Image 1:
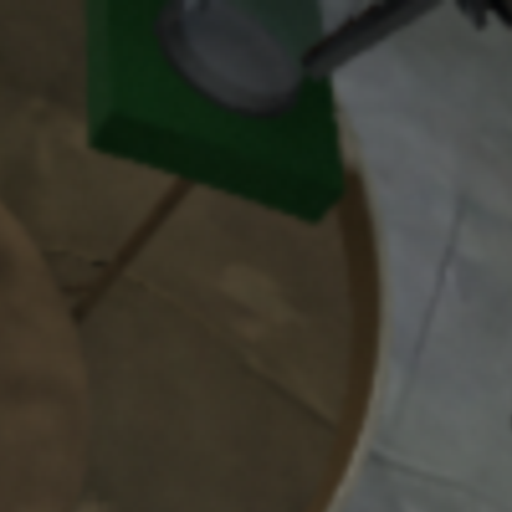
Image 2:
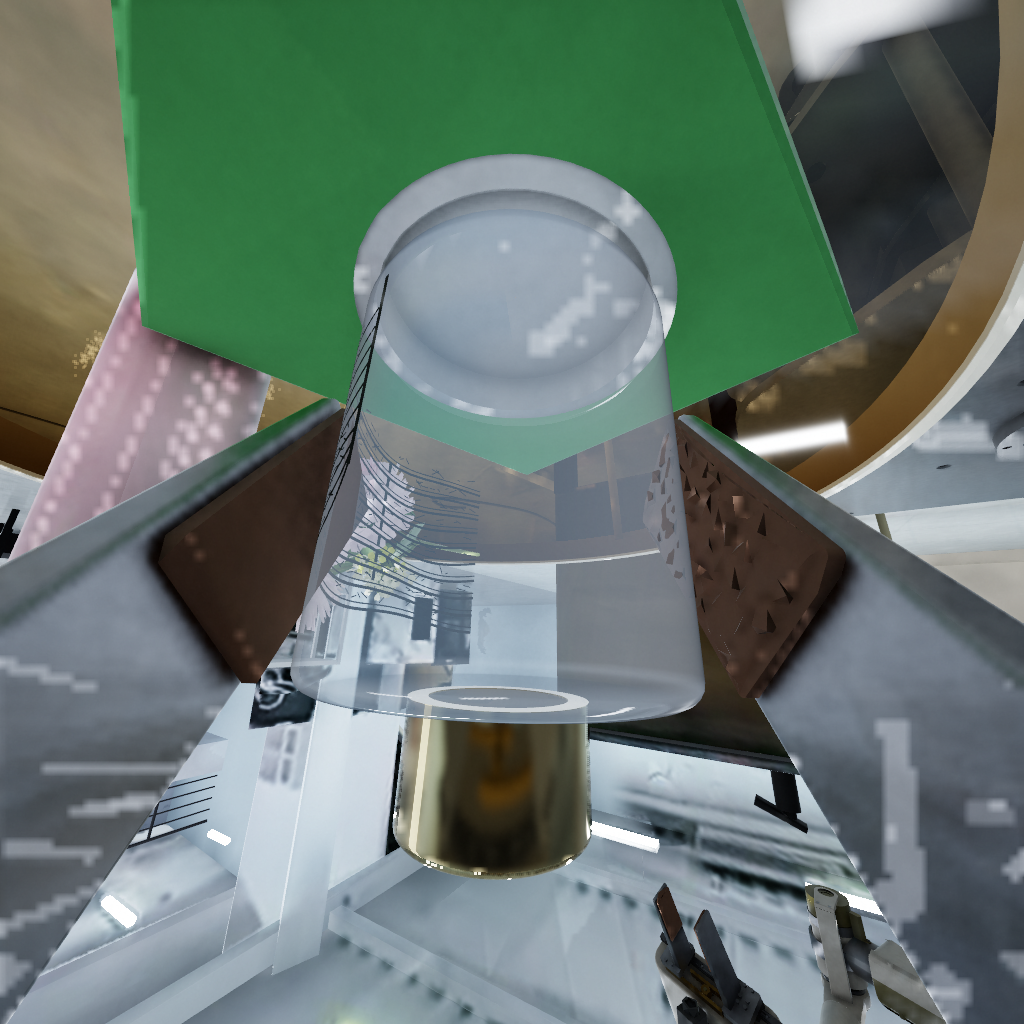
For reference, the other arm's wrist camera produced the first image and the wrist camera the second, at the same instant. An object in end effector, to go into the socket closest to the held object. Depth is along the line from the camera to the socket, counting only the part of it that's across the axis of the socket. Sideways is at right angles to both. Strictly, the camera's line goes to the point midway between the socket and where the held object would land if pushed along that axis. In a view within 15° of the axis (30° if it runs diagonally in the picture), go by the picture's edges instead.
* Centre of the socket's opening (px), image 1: [229, 55]
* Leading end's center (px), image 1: [240, 44]
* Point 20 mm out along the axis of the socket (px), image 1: [245, 31]
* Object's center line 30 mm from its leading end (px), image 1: [266, 7]
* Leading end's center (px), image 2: [513, 350]
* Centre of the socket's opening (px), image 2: [514, 335]
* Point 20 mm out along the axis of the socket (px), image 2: [512, 402]
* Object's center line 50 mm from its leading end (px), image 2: [504, 553]
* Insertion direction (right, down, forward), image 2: [0.03, -0.95, 0.31]
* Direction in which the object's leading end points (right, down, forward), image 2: [0.04, -0.94, 0.33]
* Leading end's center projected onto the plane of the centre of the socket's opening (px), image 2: [514, 324]
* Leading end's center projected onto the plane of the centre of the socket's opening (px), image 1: [234, 54]

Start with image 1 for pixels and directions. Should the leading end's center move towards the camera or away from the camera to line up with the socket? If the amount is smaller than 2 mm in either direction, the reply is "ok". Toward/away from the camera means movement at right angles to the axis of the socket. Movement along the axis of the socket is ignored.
Towards

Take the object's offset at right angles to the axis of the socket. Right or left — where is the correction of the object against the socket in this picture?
Left

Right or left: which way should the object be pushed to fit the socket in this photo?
It should be pushed to the left.

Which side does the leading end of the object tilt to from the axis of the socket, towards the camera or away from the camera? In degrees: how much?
Towards, 1°
